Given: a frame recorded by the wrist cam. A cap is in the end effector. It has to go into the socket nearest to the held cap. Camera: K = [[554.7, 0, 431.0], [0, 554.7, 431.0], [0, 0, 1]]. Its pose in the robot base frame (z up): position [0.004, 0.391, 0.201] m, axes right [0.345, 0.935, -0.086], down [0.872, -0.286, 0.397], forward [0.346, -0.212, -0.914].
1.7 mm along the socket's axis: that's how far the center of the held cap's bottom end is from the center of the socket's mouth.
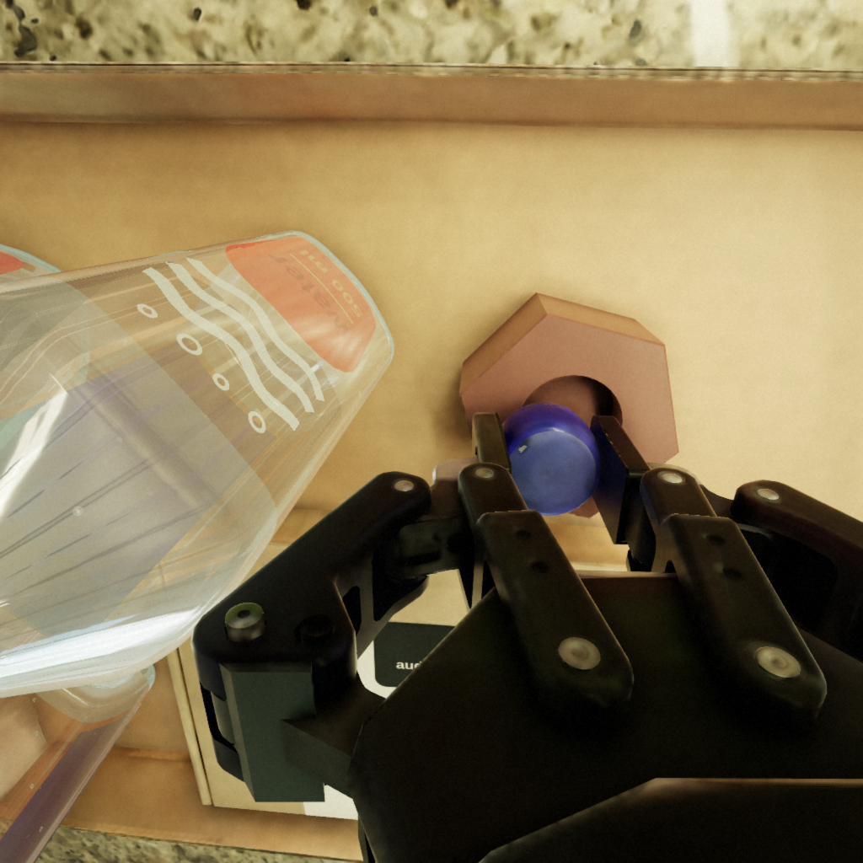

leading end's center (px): (541, 446)
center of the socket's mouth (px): (569, 424)
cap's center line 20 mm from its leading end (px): (549, 470)
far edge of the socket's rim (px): (582, 467)
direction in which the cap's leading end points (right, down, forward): [0.08, -0.31, 0.95]
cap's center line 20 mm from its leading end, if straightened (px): (548, 476)
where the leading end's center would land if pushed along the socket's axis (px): (541, 444)
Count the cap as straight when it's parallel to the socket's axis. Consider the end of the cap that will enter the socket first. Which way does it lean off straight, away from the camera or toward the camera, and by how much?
Away from the camera, 5°
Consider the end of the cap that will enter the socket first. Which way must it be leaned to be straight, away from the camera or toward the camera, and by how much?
Toward the camera, 5°
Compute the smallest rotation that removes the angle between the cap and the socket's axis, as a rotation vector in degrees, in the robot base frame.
[2, 5, 0]
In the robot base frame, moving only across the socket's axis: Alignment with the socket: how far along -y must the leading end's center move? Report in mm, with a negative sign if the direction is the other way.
-10.1
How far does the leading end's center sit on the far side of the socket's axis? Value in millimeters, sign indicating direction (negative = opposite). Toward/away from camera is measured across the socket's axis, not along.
4.0
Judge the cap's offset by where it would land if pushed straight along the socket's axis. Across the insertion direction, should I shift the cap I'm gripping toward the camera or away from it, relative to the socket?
I should shift it toward the camera.
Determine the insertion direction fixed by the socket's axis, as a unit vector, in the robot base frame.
[0.00, 0.00, -1.00]
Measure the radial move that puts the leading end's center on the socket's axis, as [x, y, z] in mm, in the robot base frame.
[-3.9, 10.1, 0.0]
